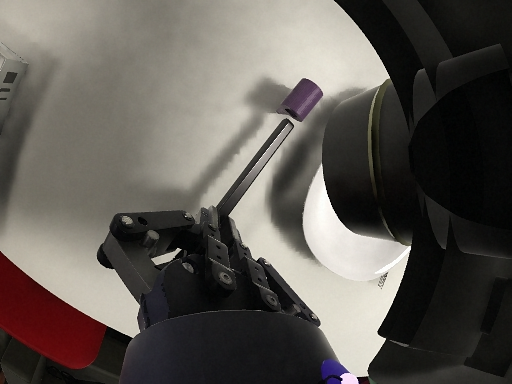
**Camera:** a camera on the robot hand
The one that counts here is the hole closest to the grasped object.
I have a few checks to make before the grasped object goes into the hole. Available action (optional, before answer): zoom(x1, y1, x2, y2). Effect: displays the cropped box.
zoom(250, 70, 350, 170)
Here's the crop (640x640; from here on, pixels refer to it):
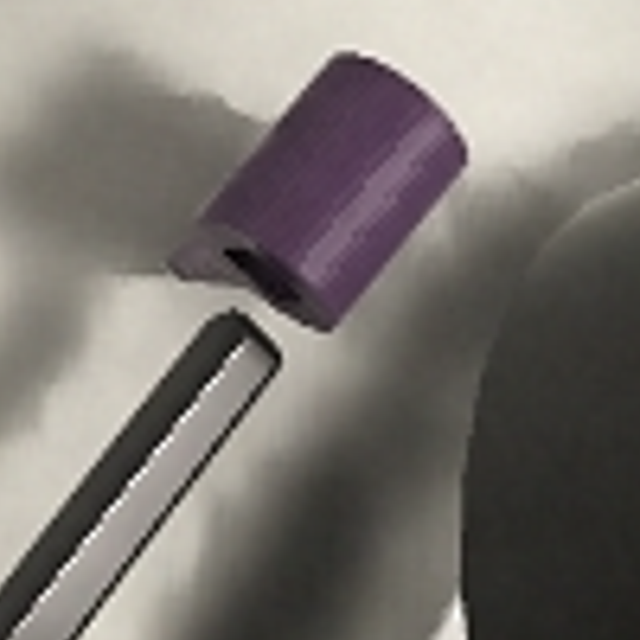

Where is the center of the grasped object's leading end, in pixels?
[256, 327]

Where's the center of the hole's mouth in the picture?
[262, 275]

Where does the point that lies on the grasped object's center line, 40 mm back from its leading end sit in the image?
[69, 568]

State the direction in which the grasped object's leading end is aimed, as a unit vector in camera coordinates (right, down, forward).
[0.61, -0.79, -0.06]

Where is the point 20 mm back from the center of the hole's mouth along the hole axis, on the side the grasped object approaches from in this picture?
[164, 396]

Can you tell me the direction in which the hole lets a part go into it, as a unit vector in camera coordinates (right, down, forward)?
[0.62, -0.78, -0.12]

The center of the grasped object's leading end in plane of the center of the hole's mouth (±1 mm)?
No

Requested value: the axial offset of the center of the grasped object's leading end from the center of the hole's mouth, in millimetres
4 mm

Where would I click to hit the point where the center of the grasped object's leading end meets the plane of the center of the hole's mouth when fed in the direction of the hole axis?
[275, 304]

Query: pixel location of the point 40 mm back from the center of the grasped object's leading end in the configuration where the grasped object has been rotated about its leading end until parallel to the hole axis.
[64, 565]

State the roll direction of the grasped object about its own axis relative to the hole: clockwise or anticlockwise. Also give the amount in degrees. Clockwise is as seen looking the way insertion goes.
Hard to tell from this view: somewhere between 16 deg clockwise and 24 deg anticlockwise. A closer look or another angle would help.

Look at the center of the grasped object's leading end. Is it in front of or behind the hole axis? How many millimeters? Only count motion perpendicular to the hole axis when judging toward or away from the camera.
Can't tell exactly from this view: somewhere between 1 mm behind and 15 mm behind. A closer look or another angle would help.

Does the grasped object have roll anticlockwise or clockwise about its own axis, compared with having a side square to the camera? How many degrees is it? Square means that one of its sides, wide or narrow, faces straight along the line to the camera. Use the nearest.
Hard to tell from this view: probably between 59 deg clockwise and 19 deg clockwise. I'd look again from closer, or from another side.
